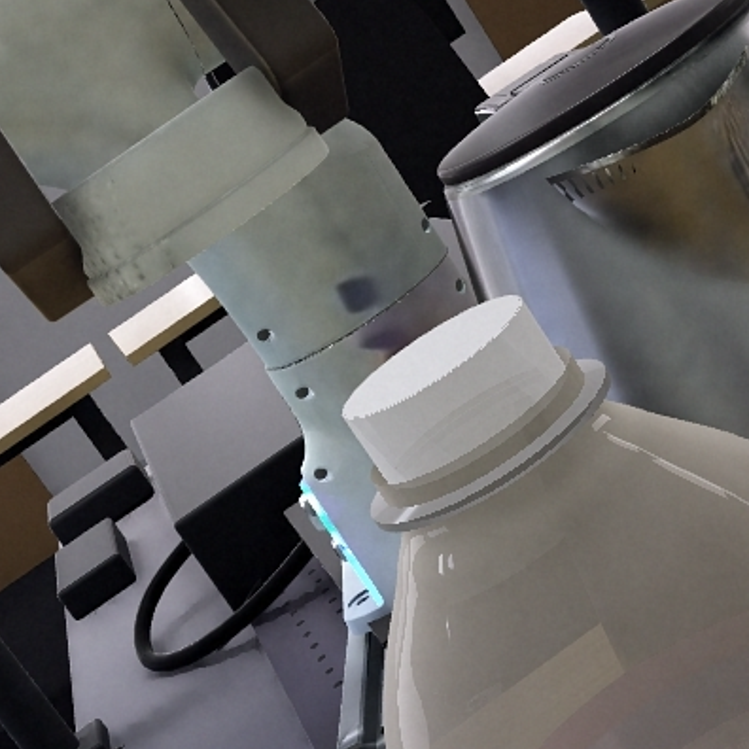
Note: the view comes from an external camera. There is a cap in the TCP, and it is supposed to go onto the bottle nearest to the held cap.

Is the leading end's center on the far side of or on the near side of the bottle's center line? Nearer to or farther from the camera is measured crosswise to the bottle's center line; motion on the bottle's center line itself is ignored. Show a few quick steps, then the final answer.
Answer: Leading end at x=217, y=228, bottle at x=430, y=354
Gap along the axis ≈ 22.8 mm
Pushed straight on, it lands at x=340, y=408
Its miss has a component of 5.9 px to the far side
Scale that way ≈ 1.93 px/mm
Offset = 5.9 / 1.93 = 3.1 mm
=> far side

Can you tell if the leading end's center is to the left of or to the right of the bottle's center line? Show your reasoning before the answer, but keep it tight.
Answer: Leading end at x=217, y=228, bottle at x=430, y=354
Gap along the axis ≈ 22.8 mm
Pushed straight on, it lands at x=340, y=408
Its miss has a component of 104.7 px left
Scale that way ≈ 9.55 px/mm
Offset = 104.7 / 9.55 = 11.0 mm
=> left

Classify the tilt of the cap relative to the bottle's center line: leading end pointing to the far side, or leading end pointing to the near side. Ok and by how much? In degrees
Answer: 1° to the far side
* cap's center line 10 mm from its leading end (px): x=159, y=146
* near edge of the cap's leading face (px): x=219, y=240
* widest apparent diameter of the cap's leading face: 274 px
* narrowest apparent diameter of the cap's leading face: 21 px
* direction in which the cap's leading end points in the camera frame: [0.55, 0.80, 0.22]
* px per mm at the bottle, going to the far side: 2.0
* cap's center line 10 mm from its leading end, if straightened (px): x=161, y=146
